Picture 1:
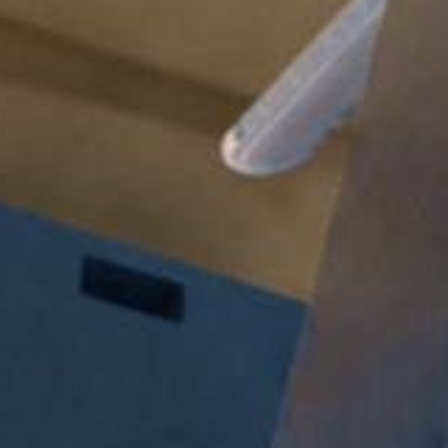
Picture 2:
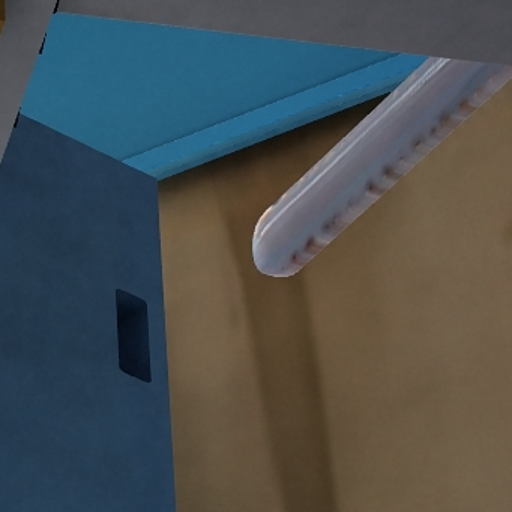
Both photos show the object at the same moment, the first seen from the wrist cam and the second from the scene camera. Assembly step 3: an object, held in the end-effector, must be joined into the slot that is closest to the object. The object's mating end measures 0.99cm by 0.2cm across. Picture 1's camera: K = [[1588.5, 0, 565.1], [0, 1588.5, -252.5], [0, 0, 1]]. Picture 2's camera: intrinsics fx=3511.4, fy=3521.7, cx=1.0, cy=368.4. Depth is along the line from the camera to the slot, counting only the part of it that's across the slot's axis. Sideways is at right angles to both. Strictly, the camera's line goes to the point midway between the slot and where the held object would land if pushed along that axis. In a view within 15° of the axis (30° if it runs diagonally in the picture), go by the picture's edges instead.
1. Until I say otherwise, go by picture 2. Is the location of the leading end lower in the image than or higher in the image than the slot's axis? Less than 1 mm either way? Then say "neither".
Lower
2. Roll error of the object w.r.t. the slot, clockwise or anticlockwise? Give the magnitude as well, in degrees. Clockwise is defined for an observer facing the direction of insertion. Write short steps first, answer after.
Across its leading end, its midline runs from [252, 238] to [263, 281]
Matched to the slot, that would run from [255, 239] to [260, 280]
So it's rolled about 8° anticlockwise
=> 8 degrees anticlockwise
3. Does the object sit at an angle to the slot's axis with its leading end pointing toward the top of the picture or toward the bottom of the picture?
Down
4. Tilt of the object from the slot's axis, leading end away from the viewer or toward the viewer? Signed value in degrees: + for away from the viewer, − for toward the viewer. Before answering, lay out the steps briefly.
If it were straight, the object would be seen about 55° from end-on
It's seen about 53° from end-on
Its rear end leans 55 - 53 = 2° toward the viewer, so its leading end points away from the viewer
=> 2
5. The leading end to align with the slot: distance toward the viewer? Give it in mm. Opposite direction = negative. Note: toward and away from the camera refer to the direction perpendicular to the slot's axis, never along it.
0.6
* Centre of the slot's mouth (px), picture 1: [133, 289]
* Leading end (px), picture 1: [244, 167]
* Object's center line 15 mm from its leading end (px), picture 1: [314, 95]
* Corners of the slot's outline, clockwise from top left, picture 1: [83, 253], [185, 285], [183, 325], [79, 293]
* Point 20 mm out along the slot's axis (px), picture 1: [226, 190]
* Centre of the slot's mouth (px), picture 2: [133, 335]
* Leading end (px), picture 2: [258, 259]
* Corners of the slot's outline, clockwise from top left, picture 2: [115, 286], [146, 301], [151, 384], [119, 370]
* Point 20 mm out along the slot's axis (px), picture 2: [234, 262]
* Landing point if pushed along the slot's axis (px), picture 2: [141, 342]
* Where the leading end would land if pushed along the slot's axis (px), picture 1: [139, 280]
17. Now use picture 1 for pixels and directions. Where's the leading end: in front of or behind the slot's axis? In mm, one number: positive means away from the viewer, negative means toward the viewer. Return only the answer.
1.5
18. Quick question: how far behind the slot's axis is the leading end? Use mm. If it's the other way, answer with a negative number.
1.5
